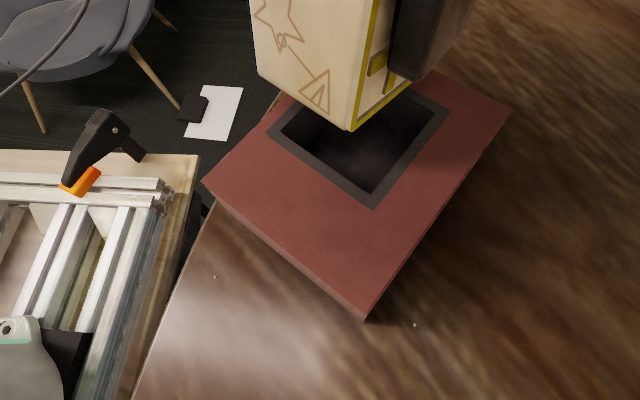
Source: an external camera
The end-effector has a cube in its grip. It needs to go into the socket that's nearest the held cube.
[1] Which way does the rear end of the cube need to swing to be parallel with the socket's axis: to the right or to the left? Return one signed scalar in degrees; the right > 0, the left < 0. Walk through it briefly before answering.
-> Leading end at (337, 77)
10 mm back along its center line: (342, 40)
If it were straight, that would be at (335, 45)
The difference has a component of 6.6 px to the right
At about 4.28 px/mm, that's 6.6 / 4.28 = 1.5 mm
Its rear end leans asin(1.5 / 10) = 9° that way, so its leading end points to the left
Answer: -9
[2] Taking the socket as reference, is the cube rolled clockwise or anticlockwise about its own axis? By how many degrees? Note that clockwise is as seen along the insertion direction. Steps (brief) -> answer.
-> Across its leading end, its midline runs from (293, 53) to (385, 105)
Matched to the socket, that would run from (293, 53) to (386, 104)
So it's rolled about 1° clockwise
Answer: 1° clockwise
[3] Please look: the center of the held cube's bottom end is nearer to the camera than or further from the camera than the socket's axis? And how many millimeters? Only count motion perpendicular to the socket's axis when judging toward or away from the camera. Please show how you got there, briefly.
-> Leading end at (337, 77), socket at (356, 122)
Gap along the axis ≈ 10.0 mm
Pushed straight in, it lands at (338, 103)
Its miss has a component of 19.3 px further from the camera
Scale that way ≈ 2.84 px/mm
Offset = 19.3 / 2.84 = 6.8 mm
Answer: 6.8 mm further
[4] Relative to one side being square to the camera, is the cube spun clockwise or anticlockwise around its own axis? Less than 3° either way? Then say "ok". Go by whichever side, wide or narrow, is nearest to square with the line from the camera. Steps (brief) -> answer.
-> Across its leading end, its midline runs from (293, 53) to (385, 105)
Square to the camera, that would run from (278, 69) to (395, 85)
So it's rolled about 34° clockwise
Answer: Clockwise
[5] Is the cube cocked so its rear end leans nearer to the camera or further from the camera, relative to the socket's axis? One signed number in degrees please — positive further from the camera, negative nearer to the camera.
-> 12
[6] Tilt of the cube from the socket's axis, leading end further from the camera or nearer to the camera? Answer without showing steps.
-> Nearer
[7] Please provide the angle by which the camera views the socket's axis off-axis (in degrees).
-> 37
